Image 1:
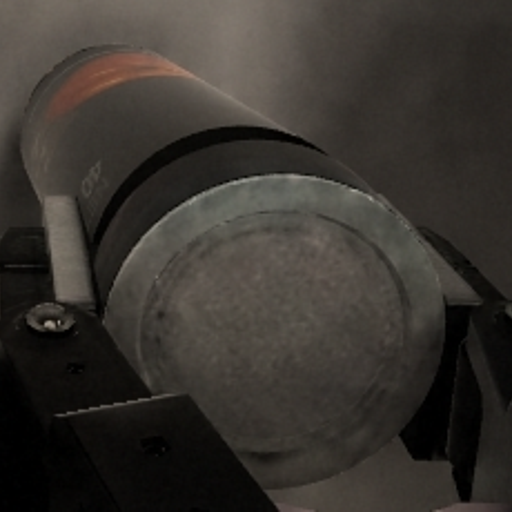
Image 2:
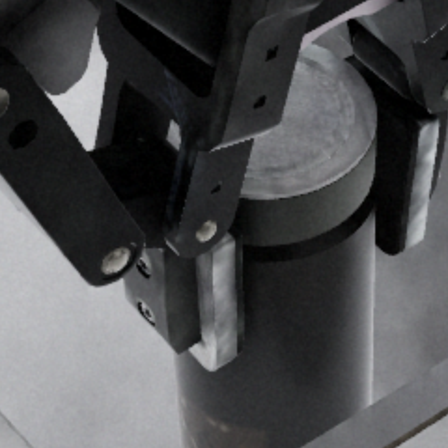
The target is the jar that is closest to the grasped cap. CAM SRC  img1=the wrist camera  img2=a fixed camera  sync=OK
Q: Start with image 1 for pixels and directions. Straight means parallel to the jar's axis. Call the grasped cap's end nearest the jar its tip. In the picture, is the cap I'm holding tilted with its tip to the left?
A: No
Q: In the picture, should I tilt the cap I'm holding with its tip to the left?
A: Yes
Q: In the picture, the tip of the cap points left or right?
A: right
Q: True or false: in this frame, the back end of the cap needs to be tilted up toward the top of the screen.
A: True
